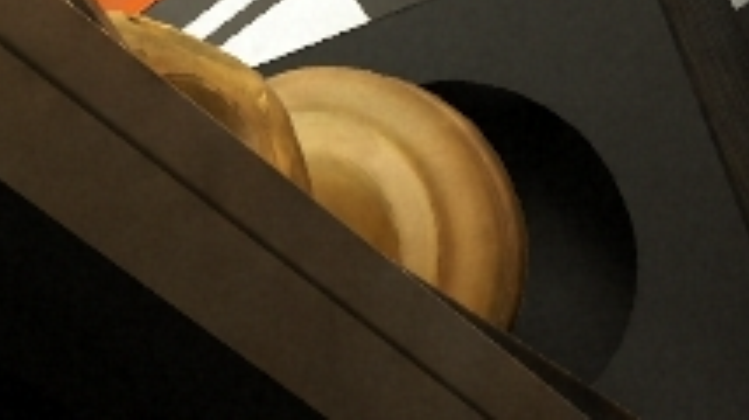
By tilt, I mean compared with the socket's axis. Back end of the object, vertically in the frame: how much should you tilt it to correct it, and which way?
3°, down

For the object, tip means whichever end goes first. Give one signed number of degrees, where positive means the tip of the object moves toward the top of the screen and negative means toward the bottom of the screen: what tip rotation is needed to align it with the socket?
3
